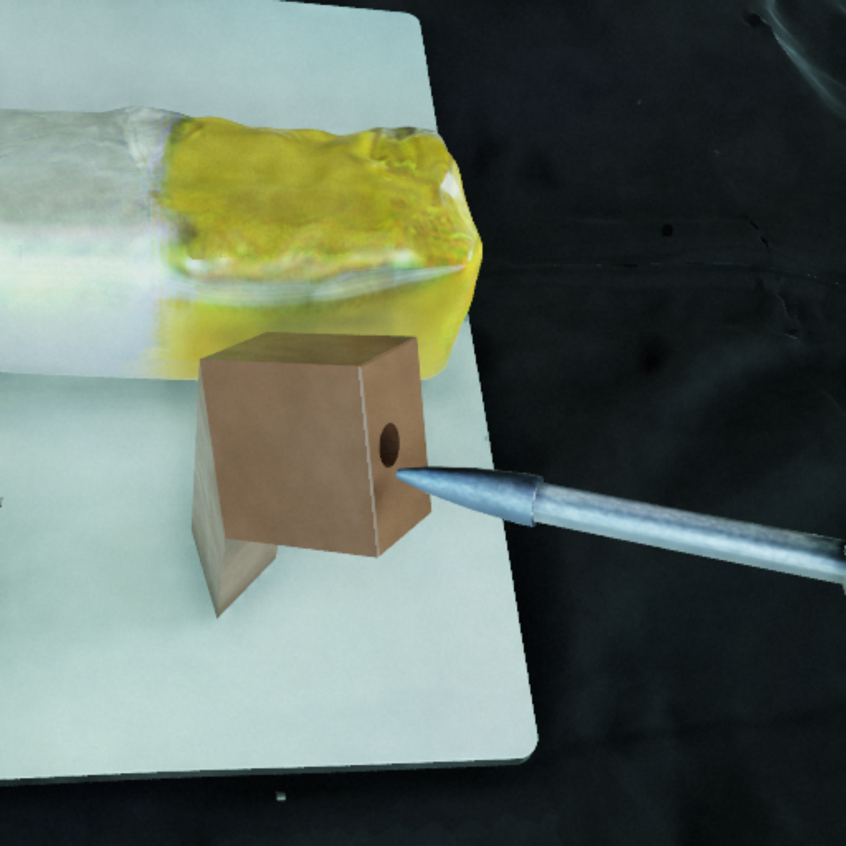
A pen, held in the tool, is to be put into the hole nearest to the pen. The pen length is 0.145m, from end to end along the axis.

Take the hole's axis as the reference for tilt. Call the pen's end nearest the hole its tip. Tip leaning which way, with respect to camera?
Toward the camera.
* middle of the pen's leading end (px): (397, 473)
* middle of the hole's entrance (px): (389, 445)
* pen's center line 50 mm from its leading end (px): (642, 522)
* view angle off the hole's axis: 62°
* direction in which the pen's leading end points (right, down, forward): [-0.93, -0.17, 0.32]
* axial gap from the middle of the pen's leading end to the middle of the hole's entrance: 2.8 mm
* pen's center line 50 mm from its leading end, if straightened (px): (639, 495)
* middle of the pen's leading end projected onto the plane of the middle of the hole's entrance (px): (385, 472)
